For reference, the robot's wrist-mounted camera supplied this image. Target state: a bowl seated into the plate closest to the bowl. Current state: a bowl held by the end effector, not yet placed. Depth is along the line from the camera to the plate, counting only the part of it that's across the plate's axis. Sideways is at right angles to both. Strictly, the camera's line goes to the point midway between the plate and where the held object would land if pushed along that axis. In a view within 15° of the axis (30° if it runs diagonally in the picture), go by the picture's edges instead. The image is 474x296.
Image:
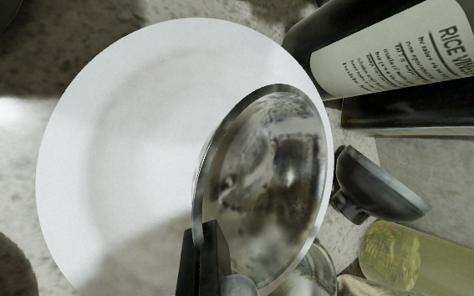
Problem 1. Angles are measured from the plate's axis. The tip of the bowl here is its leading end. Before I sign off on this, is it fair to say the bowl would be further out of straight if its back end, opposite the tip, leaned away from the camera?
Yes
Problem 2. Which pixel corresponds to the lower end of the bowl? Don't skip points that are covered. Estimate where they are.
(244,171)
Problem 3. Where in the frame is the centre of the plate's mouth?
(231,167)
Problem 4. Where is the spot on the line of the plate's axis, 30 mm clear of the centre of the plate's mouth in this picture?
(250,174)
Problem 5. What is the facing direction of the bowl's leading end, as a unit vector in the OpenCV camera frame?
[-0.66, -0.09, 0.75]
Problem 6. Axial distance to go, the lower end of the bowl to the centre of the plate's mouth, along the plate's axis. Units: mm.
20.6 mm
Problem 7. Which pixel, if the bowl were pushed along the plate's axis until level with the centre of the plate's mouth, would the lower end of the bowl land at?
(232,167)
